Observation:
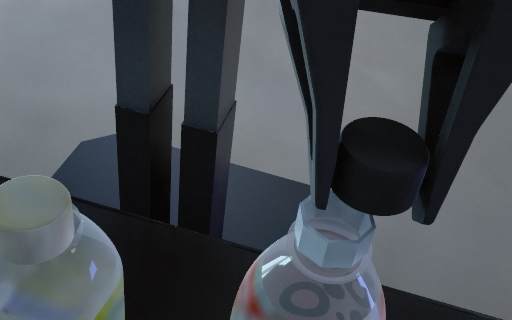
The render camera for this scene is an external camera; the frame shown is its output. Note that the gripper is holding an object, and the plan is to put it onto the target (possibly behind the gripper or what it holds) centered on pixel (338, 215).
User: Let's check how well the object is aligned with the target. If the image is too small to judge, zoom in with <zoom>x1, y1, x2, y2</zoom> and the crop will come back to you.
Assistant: <zoom>250, 70, 470, 290</zoom>
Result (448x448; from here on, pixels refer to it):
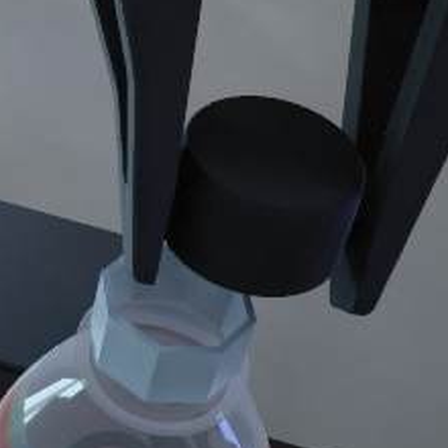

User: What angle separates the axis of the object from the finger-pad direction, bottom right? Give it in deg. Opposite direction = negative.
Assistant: 0

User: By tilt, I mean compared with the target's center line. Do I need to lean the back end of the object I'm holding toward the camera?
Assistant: Yes.

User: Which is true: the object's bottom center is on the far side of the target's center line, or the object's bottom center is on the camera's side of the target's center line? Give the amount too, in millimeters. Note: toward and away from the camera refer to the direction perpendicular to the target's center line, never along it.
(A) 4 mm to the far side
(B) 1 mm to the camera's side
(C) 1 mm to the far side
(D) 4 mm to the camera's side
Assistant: A

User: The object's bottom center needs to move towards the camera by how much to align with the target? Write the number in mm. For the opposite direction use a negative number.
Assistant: 4
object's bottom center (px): (249, 229)
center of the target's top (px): (179, 295)
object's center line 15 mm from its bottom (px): (271, 155)
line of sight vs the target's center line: 46°
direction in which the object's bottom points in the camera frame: [-0.12, 0.79, 0.60]
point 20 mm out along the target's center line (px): (203, 209)
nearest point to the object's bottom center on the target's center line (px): (197, 229)
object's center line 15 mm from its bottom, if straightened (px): (271, 159)
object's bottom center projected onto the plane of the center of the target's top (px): (228, 295)
